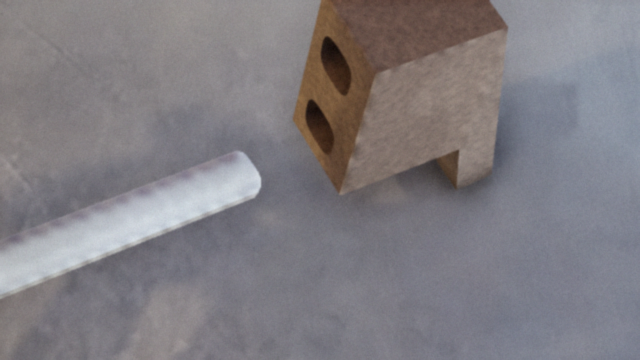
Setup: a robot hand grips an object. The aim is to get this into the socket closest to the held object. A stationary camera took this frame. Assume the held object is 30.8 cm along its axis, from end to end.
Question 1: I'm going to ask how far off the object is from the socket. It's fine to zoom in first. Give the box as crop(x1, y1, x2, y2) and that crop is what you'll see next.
crop(100, 40, 410, 350)
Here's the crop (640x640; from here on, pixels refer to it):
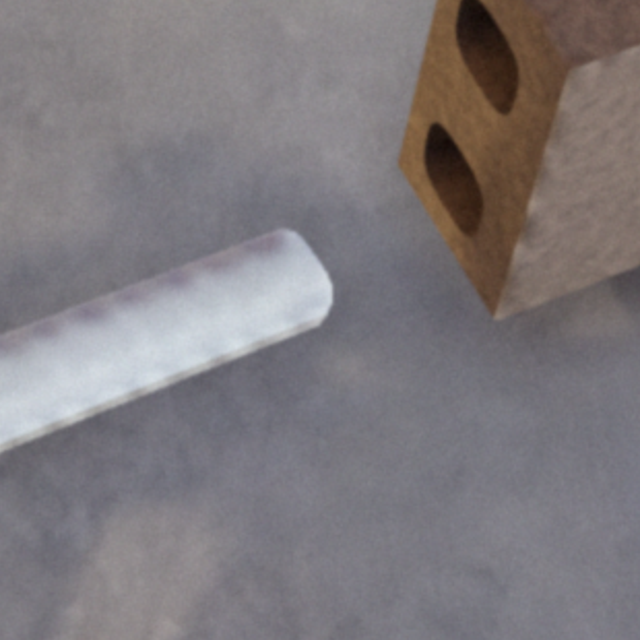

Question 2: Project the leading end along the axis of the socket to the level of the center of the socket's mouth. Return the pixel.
[478, 210]

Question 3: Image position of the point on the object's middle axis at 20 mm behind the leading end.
[155, 336]

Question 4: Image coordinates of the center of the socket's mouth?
[452, 180]

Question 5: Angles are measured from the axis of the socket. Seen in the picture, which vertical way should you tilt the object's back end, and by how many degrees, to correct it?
Up, 1.6°

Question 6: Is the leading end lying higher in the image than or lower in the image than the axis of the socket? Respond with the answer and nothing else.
Lower

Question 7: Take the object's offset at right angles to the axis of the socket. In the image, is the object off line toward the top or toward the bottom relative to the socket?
Toward the bottom

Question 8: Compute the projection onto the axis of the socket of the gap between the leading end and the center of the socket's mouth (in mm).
22

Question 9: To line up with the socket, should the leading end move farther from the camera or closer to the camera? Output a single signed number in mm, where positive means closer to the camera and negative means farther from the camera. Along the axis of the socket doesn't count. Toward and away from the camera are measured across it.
-4

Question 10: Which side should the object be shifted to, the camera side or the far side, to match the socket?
The far side, 4 mm.

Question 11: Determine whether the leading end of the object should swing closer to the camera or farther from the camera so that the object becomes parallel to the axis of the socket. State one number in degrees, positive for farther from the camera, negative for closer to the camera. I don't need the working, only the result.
-7.4

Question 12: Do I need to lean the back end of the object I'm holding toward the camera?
No.
